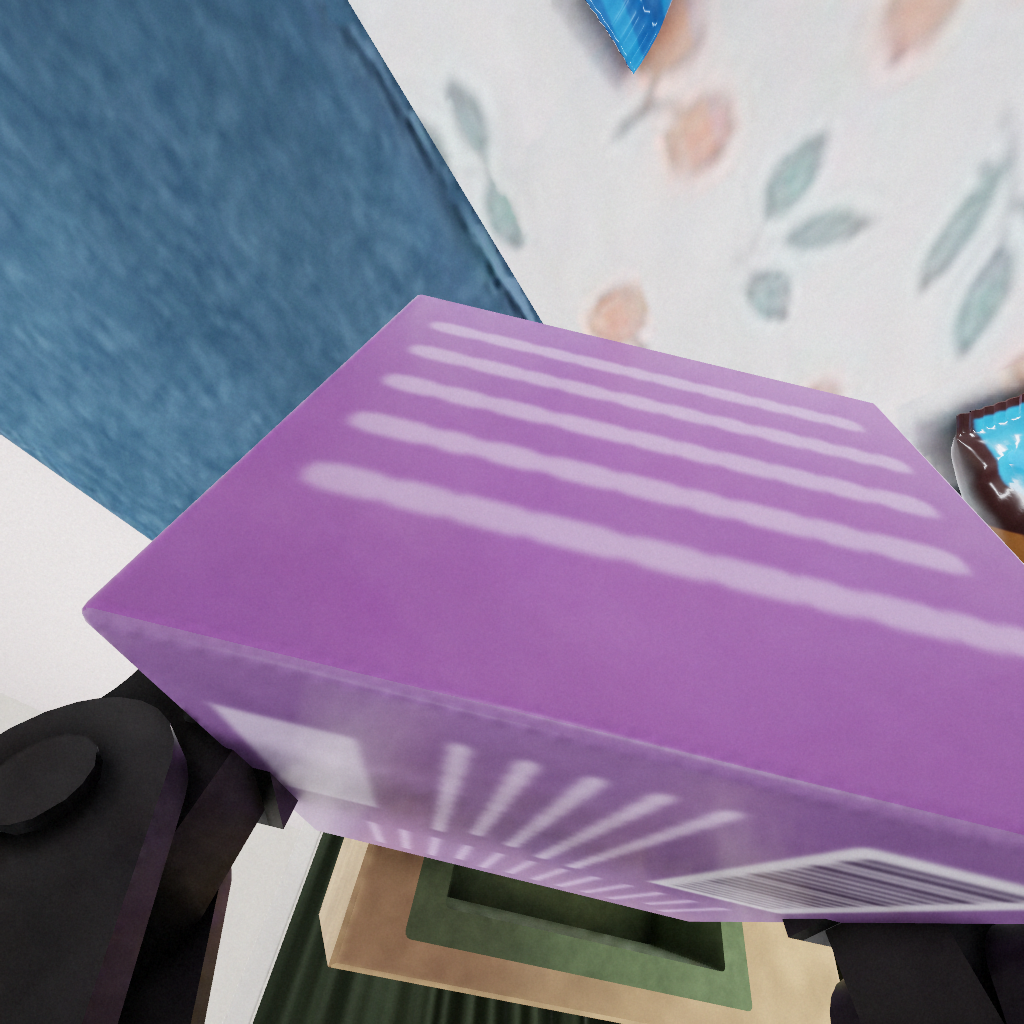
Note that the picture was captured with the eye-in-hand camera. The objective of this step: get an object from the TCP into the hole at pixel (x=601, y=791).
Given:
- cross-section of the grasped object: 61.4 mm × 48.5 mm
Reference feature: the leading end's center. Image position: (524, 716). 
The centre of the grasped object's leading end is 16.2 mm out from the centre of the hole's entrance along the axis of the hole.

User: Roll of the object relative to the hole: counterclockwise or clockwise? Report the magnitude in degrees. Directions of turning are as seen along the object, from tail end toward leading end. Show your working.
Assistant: Across its leading end, its midline runs from (374, 680) to (674, 753)
Matched to the hole, that would run from (374, 680) to (674, 752)
So it's rolled about 0°
Answer: 0°
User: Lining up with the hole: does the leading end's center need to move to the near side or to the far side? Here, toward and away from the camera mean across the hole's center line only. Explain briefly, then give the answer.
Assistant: Leading end at (524, 716), hole at (601, 791)
Gap along the axis ≈ 16.2 mm
Pushed straight in, it lands at (495, 729)
Its miss has a component of 91.4 px to the near side
Scale that way ≈ 3.87 px/mm
Offset = 91.4 / 3.87 = 23.6 mm
Answer: far side
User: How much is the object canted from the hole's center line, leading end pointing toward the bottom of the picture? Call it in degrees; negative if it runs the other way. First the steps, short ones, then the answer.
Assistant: Leading end at (524, 716)
50 mm back along its center line: (605, 565)
If it were straight, that would be at (709, 634)
The difference has a component of 83.1 px toward the top of the picture
At about 9.09 px/mm, that's 83.1 / 9.09 = 9.1 mm
Its tail end leans asin(9.1 / 50) = 10° that way, so its leading end points toward the bottom of the picture
Answer: 10
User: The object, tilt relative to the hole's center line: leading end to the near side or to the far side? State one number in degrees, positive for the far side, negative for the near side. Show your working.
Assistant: Leading end at (524, 716)
50 mm back along its center line: (605, 565)
If it were straight, that would be at (709, 634)
The difference has a component of 63.1 px to the near side
At about 6.82 px/mm, that's 63.1 / 6.82 = 9.3 mm
Its tail end leans asin(9.3 / 50) = 11° that way, so its leading end points to the far side
Answer: 11
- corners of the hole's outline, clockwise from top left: (501, 646), (700, 718), (725, 972), (444, 907)
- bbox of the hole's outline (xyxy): [444, 646, 725, 972]
